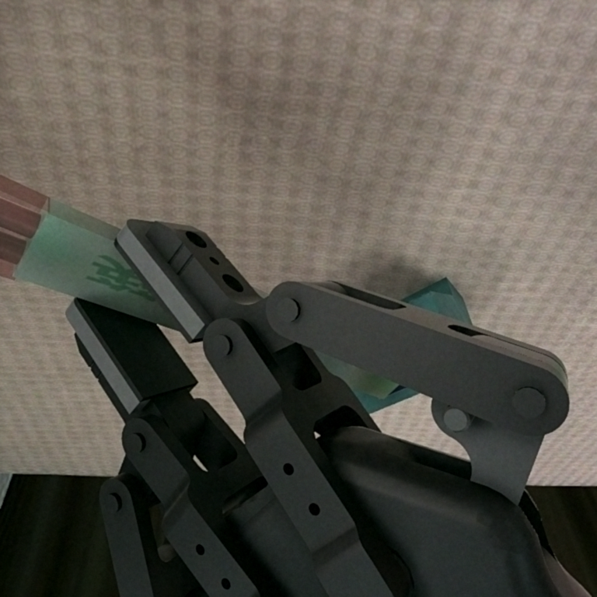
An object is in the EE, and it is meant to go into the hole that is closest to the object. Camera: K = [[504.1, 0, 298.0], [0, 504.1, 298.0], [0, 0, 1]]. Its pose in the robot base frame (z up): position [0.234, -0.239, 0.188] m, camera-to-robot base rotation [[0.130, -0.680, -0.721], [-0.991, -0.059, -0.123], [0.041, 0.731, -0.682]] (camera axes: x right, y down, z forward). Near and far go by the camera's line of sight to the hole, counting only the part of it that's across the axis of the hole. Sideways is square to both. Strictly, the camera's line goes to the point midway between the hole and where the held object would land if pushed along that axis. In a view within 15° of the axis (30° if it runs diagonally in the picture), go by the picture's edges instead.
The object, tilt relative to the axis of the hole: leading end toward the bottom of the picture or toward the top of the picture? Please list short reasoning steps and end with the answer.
Leading end at (396, 377)
50 mm back along its center line: (320, 348)
If it were straight, that would be at (350, 390)
The difference has a component of 50.6 px toward the top of the picture
At about 2.72 px/mm, that's 50.6 / 2.72 = 18.6 mm
Its rear end leans asin(18.6 / 50) = 22° that way, so its leading end points toward the bottom of the picture
So: down

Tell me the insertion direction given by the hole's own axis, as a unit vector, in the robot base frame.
[-0.59, -0.60, -0.54]

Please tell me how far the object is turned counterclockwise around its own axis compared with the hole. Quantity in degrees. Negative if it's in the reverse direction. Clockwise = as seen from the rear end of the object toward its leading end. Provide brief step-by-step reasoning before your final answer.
Across its leading end, its midline runs from (379, 392) to (413, 361)
Matched to the hole, that would run from (377, 386) to (416, 367)
So it's rolled about 18° counterclockwise
So: 18

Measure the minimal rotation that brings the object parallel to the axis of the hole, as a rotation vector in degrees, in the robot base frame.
[20, -13, -7]

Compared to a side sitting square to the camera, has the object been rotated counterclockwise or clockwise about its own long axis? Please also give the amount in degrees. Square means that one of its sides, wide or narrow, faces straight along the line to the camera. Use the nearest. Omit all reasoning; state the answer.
32 deg clockwise

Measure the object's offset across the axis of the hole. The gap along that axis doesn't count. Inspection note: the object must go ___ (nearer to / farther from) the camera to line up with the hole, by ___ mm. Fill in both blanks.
Farther from, 0.8 mm

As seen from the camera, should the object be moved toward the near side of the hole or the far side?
far

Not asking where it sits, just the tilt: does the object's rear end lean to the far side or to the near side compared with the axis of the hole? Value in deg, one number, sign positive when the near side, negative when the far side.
-11

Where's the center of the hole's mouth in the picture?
(397, 380)

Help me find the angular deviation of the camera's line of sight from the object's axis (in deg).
37

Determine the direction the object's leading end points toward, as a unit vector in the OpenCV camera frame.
[0.71, 0.32, 0.63]

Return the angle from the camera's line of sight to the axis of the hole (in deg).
20

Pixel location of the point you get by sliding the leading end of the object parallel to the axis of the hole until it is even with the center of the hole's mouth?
(398, 376)
